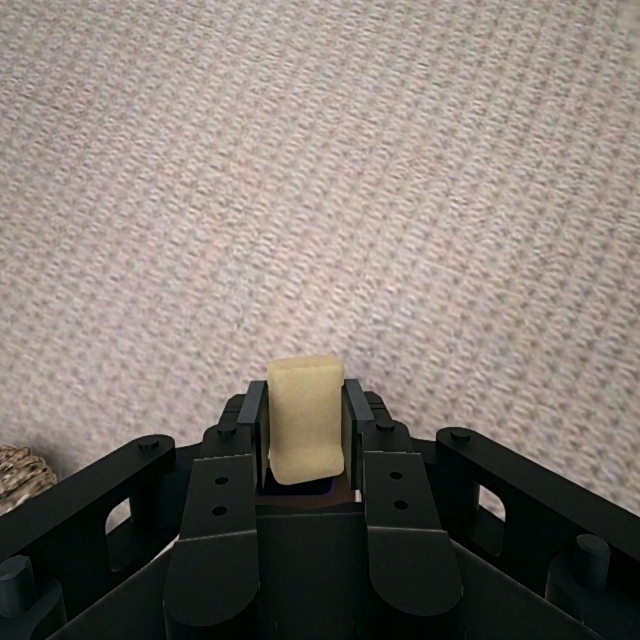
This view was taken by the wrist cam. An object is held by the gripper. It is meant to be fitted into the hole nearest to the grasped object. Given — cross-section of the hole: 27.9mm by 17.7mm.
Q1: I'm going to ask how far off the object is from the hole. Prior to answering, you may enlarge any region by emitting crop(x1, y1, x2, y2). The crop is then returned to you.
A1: crop(200, 320, 430, 550)
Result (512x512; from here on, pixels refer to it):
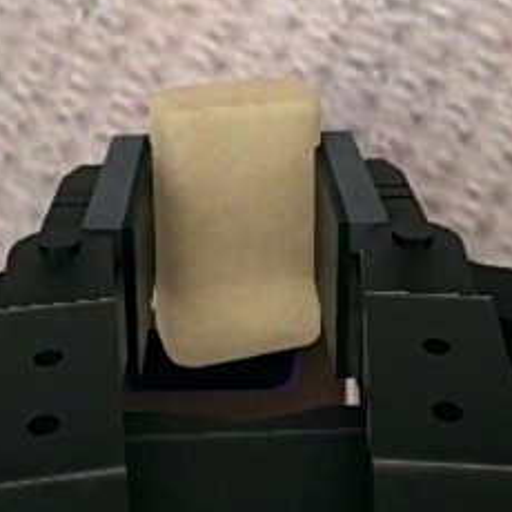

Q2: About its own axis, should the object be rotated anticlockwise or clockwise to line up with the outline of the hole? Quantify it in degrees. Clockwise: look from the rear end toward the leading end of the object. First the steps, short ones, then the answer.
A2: Across its leading end, its midline runs from (162, 349) to (310, 322)
Matched to the hole, that would run from (162, 331) to (315, 339)
So it's rolled about 23° anticlockwise
Answer: 23° clockwise

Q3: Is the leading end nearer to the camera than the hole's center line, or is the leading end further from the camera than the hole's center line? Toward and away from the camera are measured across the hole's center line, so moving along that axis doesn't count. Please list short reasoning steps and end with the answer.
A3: Leading end at (238, 335), hole at (207, 357)
Gap along the axis ≈ 0.8 mm
Pushed straight in, it lands at (238, 340)
Its miss has a component of 14.0 px further from the camera
Scale that way ≈ 3.39 px/mm
Offset = 14.0 / 3.39 = 4.1 mm
Answer: further

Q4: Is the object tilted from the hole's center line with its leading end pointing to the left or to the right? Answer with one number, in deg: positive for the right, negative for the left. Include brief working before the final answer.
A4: Leading end at (238, 335)
30 mm back along its center line: (236, 163)
If it were straight, that would be at (225, 162)
The difference has a component of 10.7 px to the right
At about 6.35 px/mm, that's 10.7 / 6.35 = 1.7 mm
Its rear end leans asin(1.7 / 30) = 3° that way, so its leading end points to the left
Answer: -3

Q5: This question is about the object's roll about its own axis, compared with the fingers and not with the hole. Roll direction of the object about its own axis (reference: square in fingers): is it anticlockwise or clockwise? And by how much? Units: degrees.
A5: 15° anticlockwise

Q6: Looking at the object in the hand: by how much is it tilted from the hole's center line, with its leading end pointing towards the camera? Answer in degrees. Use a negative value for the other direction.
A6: -1

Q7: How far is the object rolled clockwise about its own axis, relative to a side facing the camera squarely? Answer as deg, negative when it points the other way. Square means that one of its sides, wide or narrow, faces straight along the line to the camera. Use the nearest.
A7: -16

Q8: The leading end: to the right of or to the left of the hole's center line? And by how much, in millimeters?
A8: 5.2 mm right

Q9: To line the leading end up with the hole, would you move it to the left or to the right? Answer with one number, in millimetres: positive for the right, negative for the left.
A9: -5.2
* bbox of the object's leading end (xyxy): [158, 303, 319, 371]
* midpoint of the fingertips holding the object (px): (234, 205)
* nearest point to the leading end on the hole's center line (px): (207, 352)
